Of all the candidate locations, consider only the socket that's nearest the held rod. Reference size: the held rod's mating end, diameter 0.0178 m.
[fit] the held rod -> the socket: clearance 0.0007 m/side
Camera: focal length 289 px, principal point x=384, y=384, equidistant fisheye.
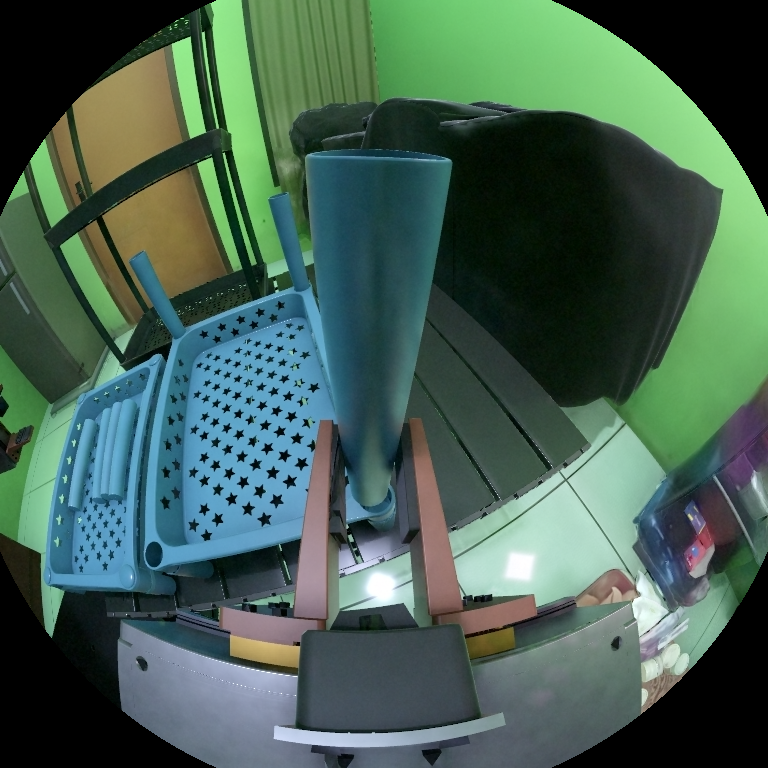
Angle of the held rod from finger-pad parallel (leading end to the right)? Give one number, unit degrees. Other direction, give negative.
-1
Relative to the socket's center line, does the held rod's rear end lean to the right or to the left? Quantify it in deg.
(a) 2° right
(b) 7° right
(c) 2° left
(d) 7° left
b
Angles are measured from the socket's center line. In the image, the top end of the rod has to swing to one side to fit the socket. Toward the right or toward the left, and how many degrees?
Toward the left, 7°
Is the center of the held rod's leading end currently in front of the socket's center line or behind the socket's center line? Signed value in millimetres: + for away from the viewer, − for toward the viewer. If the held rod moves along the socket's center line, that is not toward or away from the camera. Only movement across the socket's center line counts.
-5.6
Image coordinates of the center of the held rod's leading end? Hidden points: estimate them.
x=369, y=490
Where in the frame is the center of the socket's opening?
x=374, y=496
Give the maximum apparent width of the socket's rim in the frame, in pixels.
33 px
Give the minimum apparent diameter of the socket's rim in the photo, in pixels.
31 px
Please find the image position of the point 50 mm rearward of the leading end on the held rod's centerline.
x=369, y=439
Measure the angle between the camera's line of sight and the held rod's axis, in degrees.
20°
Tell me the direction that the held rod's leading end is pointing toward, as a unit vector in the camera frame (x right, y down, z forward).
[-0.05, 0.65, 0.76]
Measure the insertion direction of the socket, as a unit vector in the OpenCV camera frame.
[0.08, 0.64, 0.76]
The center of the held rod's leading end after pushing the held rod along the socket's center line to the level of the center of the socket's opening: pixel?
x=375, y=506
